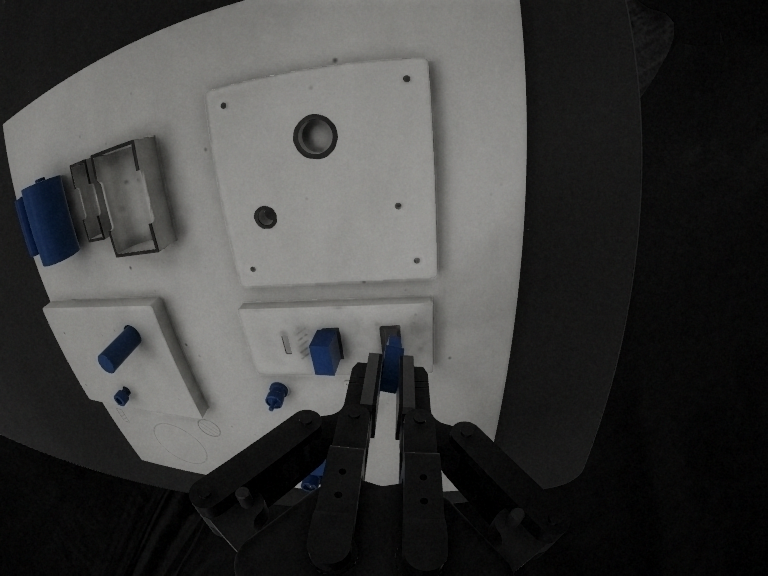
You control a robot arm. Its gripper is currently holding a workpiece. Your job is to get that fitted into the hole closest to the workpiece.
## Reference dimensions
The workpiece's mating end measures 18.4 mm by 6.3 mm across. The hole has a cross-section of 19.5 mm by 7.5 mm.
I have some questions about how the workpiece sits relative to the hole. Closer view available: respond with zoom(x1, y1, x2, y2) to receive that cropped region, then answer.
zoom(320, 260, 470, 410)
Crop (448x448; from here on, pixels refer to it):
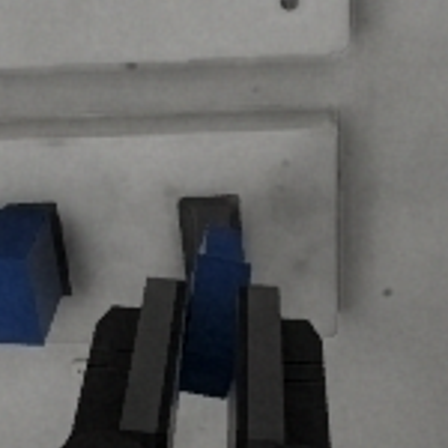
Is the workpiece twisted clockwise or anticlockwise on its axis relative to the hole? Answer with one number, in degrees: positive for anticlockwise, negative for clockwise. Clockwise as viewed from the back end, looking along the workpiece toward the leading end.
-16
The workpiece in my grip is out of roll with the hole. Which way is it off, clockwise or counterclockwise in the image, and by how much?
Clockwise, by 16°.
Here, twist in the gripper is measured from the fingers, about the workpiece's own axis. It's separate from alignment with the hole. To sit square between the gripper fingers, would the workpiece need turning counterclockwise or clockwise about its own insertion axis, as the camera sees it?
Counterclockwise
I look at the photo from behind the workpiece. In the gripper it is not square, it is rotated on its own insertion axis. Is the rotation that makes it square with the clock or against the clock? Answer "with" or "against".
against
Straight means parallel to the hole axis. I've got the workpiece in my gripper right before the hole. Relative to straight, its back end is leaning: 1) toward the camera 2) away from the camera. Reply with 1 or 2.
2
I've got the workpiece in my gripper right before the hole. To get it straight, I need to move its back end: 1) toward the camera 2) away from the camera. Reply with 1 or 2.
1
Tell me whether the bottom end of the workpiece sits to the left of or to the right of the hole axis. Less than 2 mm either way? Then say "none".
none
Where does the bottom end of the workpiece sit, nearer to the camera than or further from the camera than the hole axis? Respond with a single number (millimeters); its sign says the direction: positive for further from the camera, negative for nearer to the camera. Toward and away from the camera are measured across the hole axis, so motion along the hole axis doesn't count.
-8.5
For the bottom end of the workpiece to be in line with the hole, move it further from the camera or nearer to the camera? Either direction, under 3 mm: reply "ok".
further
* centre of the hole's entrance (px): (212, 247)
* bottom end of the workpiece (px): (214, 265)
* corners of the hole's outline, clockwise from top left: (189, 206), (228, 205), (234, 285), (196, 286)
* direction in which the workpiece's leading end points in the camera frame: [0.07, -0.53, 0.84]
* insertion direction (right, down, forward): [0.06, -0.46, 0.89]
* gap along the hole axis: 17.1 mm
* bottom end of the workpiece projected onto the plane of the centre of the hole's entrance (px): (217, 211)
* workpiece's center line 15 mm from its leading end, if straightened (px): (210, 318)
